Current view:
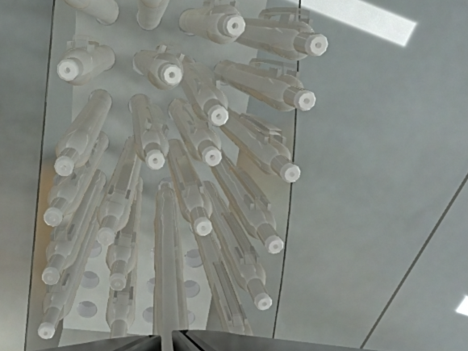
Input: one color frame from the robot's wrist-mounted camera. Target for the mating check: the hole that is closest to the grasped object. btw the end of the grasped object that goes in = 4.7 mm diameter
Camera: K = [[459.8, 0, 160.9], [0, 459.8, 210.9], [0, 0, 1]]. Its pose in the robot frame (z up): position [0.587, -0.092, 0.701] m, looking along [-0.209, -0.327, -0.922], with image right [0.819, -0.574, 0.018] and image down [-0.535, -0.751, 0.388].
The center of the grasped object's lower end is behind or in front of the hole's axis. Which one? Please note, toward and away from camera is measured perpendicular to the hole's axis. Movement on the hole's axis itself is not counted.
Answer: in front

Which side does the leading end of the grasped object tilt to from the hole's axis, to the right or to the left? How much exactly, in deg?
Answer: 0.9° right

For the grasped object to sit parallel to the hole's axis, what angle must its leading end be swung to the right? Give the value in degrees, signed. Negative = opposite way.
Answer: -0.9

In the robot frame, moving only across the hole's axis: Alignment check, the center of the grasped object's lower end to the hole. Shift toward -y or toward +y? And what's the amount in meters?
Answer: 0.0023 m -y

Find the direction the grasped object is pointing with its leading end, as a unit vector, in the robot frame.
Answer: [0.01, -0.01, -1.00]
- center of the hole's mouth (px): [169, 187]
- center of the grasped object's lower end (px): [166, 185]
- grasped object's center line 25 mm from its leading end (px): [166, 206]
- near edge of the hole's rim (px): [168, 177]
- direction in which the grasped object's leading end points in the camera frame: [0.00, -0.39, 0.92]
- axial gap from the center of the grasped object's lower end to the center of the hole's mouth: 0.0023 m
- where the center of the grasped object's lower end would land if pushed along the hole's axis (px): [165, 184]
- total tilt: 0.9°
